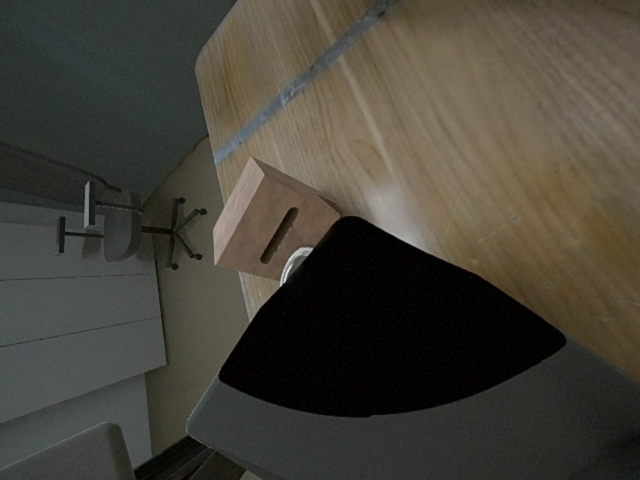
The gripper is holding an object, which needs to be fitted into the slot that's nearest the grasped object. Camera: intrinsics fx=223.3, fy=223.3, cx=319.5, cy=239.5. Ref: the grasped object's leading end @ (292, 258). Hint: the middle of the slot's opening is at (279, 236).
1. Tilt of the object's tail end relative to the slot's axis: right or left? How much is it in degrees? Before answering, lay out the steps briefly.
Leading end at (292, 258)
10 mm back along its center line: (299, 269)
If it were straight, that would be at (297, 268)
The difference has a component of 1.0 px right
At about 1.87 px/mm, that's 1.0 / 1.87 = 0.5 mm
Its tail end leans asin(0.5 / 10) = 3° that way, so its leading end points left
So: Right, 3°
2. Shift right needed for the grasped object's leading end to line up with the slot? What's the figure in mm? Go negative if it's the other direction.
-0.4
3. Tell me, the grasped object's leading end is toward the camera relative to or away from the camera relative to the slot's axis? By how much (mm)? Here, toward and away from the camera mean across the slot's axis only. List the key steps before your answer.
Leading end at (292, 258), slot at (279, 236)
Gap along the axis ≈ 19.3 mm
Pushed straight in, it lands at (283, 241)
Its miss has a component of 5.8 px away from the camera
Scale that way ≈ 1.32 px/mm
Offset = 5.8 / 1.32 = 4.4 mm
So: Away, 4.4 mm
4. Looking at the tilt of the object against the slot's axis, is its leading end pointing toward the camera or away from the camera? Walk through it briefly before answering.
Leading end at (292, 258)
10 mm back along its center line: (299, 269)
If it were straight, that would be at (297, 268)
The difference has a component of 1.8 px away from the camera
At about 1.37 px/mm, that's 1.8 / 1.37 = 1.3 mm
Its tail end leans asin(1.3 / 10) = 7° that way, so its leading end points toward the camera
So: Toward
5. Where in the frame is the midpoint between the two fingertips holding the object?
(339, 329)
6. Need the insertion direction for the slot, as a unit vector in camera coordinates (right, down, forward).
[-0.39, -0.49, 0.78]
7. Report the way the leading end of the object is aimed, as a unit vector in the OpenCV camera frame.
[-0.47, -0.56, 0.68]
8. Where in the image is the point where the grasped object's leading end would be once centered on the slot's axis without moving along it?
(288, 253)
